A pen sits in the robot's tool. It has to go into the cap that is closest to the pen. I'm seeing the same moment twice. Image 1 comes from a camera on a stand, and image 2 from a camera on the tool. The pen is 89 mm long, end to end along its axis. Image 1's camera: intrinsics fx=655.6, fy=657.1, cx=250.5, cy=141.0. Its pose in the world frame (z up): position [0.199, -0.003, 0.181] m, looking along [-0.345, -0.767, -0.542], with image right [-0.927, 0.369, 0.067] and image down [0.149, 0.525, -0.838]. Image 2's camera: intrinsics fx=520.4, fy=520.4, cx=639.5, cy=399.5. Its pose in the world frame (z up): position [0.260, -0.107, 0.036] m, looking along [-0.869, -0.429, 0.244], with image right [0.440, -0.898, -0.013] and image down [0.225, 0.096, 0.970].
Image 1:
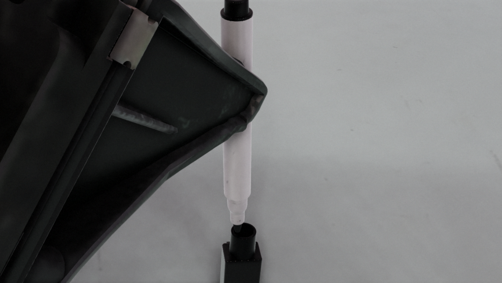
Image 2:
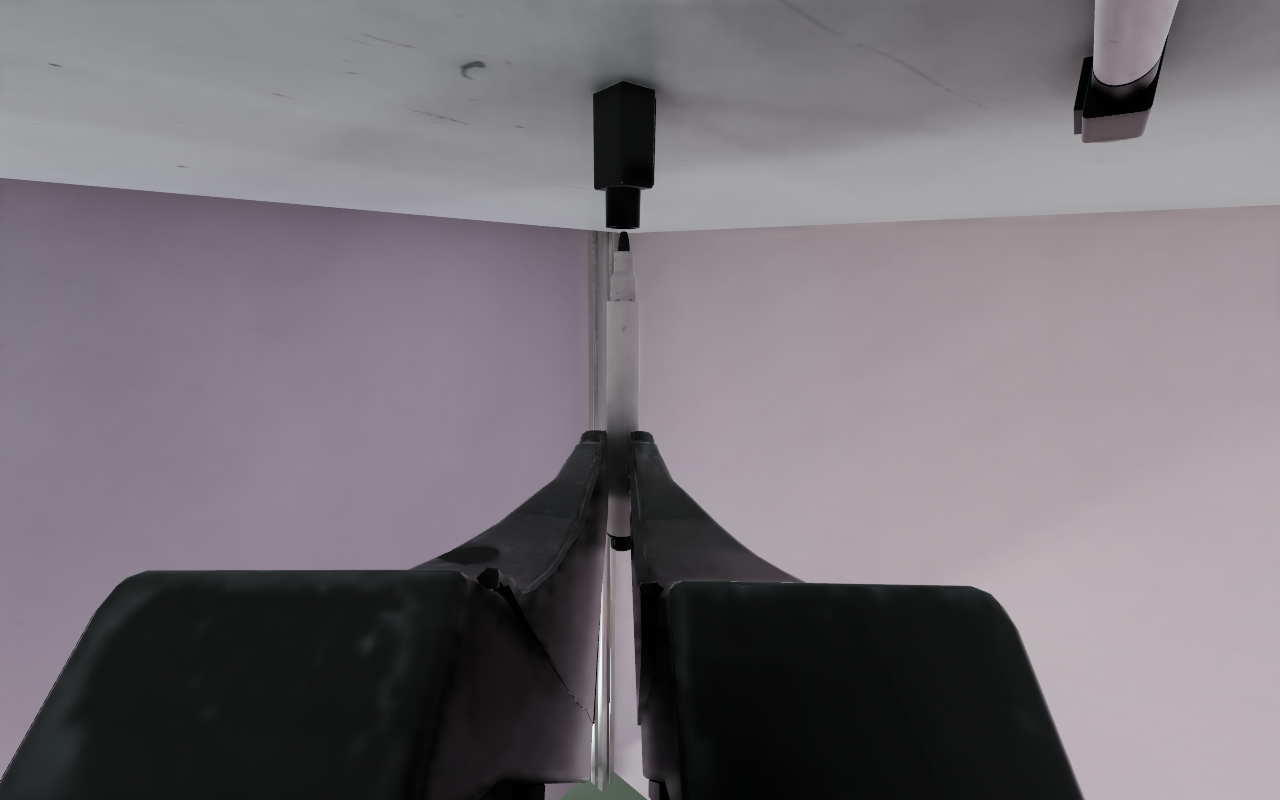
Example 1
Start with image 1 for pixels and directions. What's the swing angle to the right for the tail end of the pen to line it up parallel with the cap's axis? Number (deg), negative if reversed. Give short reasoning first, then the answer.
Leading end at x=237, y=231
50 mm back along its center line: x=237, y=114
If it were straight, that would be at x=246, y=109
The difference has a component of 8.8 px to the left
At about 3.19 px/mm, that's 8.8 / 3.19 = 2.8 mm
Its tail end leans asin(2.8 / 50) = 3° that way, so its leading end points to the right
Final answer: 3

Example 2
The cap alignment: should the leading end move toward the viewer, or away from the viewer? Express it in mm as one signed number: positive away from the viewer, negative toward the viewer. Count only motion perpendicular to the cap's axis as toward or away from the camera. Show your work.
Image 1: leading end at x=237, y=231, cap at x=243, y=230
Image 2: leading end at x=623, y=231, cap at x=622, y=227
Let g be the gap along the axis, d the offset away from image 1's camera, and s the offset to the right in image 1
s ≈ -2.2 mm
In image 1 it looks -0.4 mm out along the axis: 0.76 g + 0.65 d = -0.4
In image 2 it looks 0.9 mm out along the axis: 1.0 g + 0.05 d + 0.05 s = 0.9
Solving: g = 1.1 mm, d = -1.9 mm
Final answer: 1.9

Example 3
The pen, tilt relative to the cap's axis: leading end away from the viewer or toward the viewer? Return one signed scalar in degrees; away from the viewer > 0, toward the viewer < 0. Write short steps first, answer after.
If it were straight, the pen would be seen about 49° from end-on
It's seen about 46° from end-on
Its tail end leans 49 - 46 = 3° toward the viewer, so its leading end points away from the viewer
Final answer: 3

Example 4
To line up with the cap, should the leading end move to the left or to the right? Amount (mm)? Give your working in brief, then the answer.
Leading end at x=237, y=231, cap at x=243, y=230
Gap along the axis ≈ 1.2 mm
Pushed straight in, it lands at x=237, y=233
Its miss has a component of 6.1 px to the left
Scale that way ≈ 2.79 px/mm
Offset = 6.1 / 2.79 = 2.2 mm
Final answer: right, 2.2 mm
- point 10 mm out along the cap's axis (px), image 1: x=245, y=208
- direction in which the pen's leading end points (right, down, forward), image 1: [-0.01, 0.81, 0.59]
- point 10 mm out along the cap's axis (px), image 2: x=622, y=265
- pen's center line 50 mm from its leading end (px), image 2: x=622, y=416
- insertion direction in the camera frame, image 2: [0.01, -0.97, -0.24]
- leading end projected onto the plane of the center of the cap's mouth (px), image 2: x=624, y=227

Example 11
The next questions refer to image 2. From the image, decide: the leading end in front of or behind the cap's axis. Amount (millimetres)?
in front, 2.9 mm

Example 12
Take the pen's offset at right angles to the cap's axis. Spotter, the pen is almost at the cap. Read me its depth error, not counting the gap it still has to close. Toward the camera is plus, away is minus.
+2.9 mm

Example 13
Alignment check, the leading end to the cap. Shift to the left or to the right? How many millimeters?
left, 0.3 mm
